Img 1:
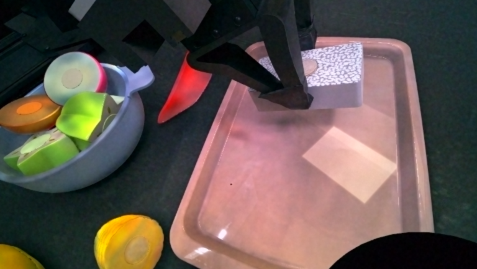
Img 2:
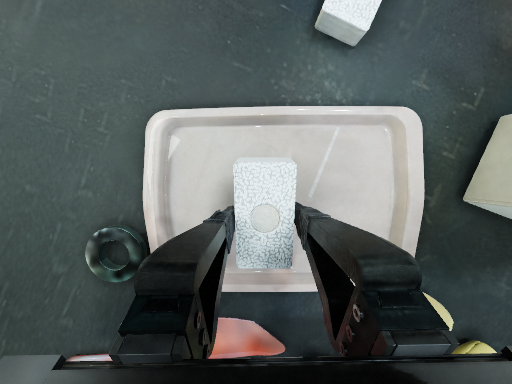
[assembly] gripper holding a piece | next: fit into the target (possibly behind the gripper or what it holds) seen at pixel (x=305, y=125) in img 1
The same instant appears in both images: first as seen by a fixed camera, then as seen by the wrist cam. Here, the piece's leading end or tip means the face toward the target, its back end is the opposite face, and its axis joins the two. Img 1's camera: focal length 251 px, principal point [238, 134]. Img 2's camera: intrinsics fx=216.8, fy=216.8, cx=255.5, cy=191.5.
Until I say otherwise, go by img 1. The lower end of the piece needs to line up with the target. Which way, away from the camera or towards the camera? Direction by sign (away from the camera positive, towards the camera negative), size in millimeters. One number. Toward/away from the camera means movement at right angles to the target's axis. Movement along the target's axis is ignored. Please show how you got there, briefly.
Leading end at [308, 90], target at [305, 125]
Gap along the axis ≈ 23.7 mm
Pushed straight in, it lands at [308, 112]
Its miss has a component of 12.9 px away from the camera
Scale that way ≈ 1.01 px/mm
Offset = 12.9 / 1.01 = 12.8 mm
Answer: -12.8
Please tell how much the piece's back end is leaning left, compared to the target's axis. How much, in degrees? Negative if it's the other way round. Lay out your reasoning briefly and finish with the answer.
Leading end at [308, 90]
10 mm back along its center line: [305, 80]
If it were straight, that would be at [308, 80]
The difference has a component of 2.7 px left
At about 1.51 px/mm, that's 2.7 / 1.51 = 1.8 mm
Its back end leans asin(1.8 / 10) = 10° that way, so its leading end points right
Answer: 10
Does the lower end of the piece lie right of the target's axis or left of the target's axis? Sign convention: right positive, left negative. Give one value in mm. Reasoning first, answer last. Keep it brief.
Leading end at [308, 90], target at [305, 125]
Gap along the axis ≈ 23.7 mm
Pushed straight in, it lands at [308, 112]
Its miss has a component of 3.7 px right
Scale that way ≈ 1.33 px/mm
Offset = 3.7 / 1.33 = 2.8 mm
Answer: 2.8
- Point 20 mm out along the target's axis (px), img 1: [304, 108]
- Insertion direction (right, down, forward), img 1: [0.23, 0.58, 0.78]
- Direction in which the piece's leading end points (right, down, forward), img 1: [0.39, 0.59, 0.71]
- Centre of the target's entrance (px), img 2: [278, 203]
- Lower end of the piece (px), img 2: [263, 207]
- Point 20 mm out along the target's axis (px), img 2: [281, 207]
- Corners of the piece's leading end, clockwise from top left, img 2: [236, 157], [291, 157], [287, 251], [239, 251]
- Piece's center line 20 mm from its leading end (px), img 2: [264, 218]
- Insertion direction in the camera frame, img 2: [0.00, -0.11, 0.99]
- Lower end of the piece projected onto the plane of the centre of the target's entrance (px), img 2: [262, 202]
